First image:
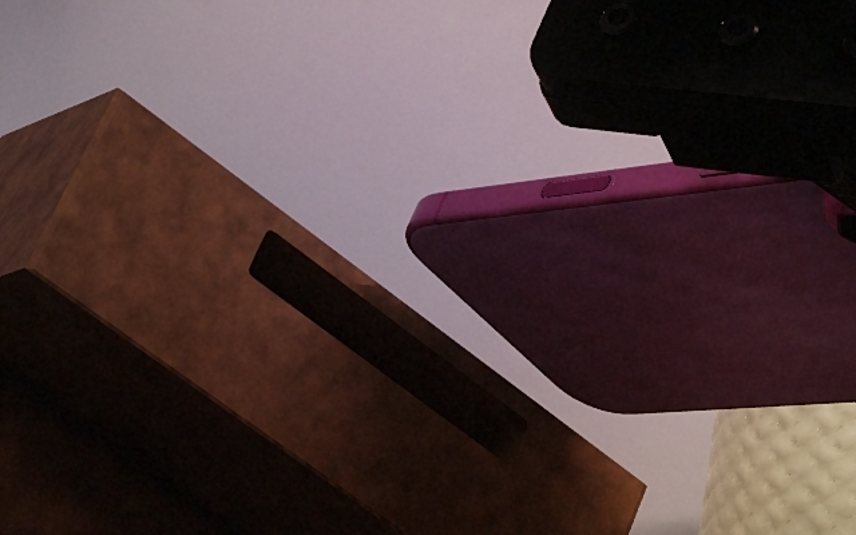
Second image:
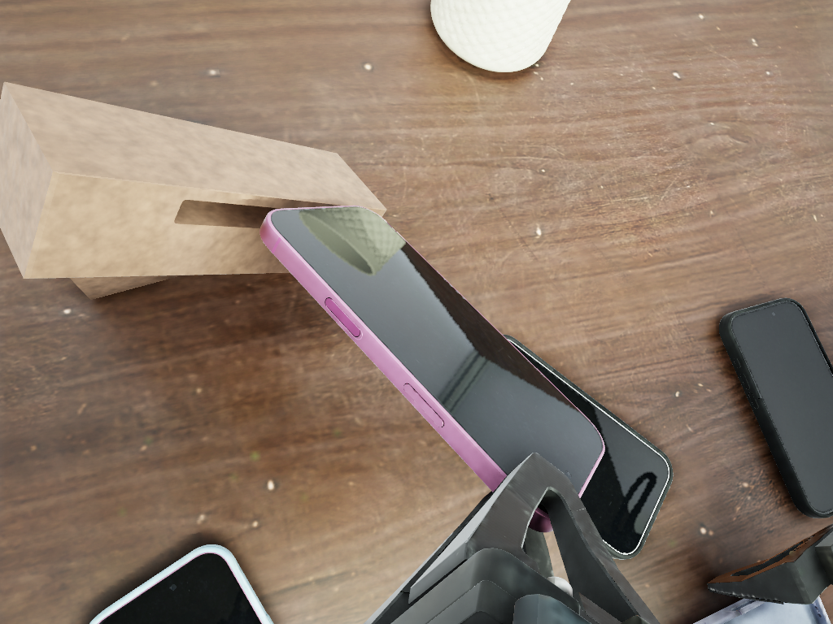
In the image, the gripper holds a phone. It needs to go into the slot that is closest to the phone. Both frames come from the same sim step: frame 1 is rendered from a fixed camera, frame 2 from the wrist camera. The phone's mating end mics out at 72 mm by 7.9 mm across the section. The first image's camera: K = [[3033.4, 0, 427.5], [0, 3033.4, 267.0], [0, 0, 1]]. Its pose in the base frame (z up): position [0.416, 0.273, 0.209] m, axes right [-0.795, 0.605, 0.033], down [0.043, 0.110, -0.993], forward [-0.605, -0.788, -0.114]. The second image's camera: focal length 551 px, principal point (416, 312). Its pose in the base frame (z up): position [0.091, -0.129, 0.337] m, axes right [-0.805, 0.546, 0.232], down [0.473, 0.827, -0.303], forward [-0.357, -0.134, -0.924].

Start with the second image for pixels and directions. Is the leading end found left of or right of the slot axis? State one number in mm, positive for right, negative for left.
18.4

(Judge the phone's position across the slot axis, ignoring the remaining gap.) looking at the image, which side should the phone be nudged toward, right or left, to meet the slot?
left

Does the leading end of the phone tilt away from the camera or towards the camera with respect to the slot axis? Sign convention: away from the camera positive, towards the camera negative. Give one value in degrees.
-7

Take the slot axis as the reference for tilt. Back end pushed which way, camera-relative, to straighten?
Toward the camera.

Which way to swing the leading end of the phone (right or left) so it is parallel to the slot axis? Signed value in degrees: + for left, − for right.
-5

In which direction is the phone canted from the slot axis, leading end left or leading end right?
Left
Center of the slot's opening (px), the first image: (392, 350)
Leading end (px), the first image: (494, 311)
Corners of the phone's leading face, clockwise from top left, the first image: (414, 216), (582, 371), (570, 401), (400, 247)
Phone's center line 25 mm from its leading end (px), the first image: (582, 302)
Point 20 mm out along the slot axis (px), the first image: (449, 335)
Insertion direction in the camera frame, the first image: [-0.59, 0.17, 0.79]
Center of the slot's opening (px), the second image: (263, 217)
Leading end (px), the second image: (315, 212)
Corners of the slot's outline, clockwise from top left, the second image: (183, 199), (334, 213), (323, 231), (173, 223)
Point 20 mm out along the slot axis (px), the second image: (286, 249)
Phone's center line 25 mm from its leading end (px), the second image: (354, 252)
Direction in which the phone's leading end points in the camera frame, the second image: [-0.68, -0.69, 0.25]
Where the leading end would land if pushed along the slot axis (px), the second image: (298, 192)
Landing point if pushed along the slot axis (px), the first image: (455, 320)

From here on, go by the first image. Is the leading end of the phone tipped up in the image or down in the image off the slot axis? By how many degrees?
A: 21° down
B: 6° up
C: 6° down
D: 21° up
B

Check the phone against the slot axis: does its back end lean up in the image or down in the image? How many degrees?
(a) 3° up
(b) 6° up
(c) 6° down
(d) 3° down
c
